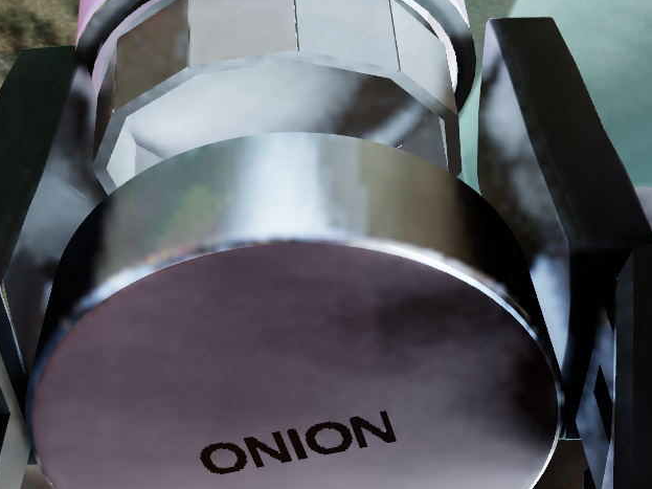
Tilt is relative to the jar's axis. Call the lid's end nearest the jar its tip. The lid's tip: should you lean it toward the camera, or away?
toward

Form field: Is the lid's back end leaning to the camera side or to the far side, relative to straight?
The back end leans 19° to the camera side.
